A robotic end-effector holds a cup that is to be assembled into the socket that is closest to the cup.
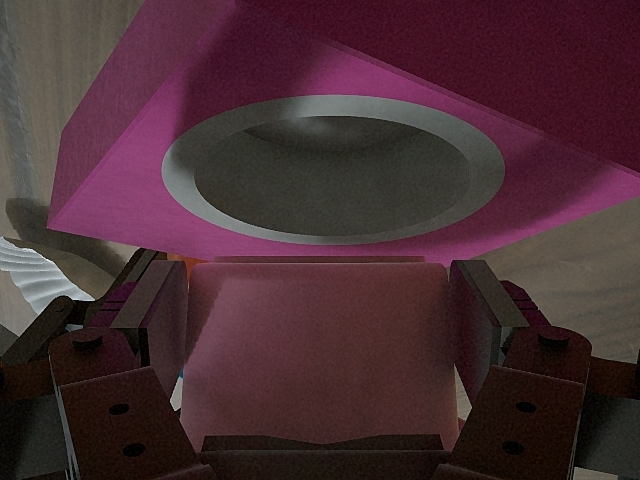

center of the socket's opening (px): (332, 187)
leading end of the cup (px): (319, 256)
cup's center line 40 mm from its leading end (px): (319, 431)
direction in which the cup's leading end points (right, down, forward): [0.00, -1.00, 0.03]
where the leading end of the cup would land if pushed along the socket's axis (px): (319, 196)

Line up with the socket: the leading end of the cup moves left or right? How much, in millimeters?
right, 3 mm

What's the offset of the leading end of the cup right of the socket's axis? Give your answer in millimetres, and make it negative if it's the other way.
-3

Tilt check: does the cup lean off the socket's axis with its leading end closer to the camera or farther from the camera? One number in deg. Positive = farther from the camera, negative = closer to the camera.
-19

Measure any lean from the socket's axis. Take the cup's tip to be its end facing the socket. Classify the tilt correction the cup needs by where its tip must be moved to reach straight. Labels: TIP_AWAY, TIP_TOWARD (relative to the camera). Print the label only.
TIP_AWAY

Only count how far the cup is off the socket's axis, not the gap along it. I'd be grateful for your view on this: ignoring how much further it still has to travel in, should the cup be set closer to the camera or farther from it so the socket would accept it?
closer
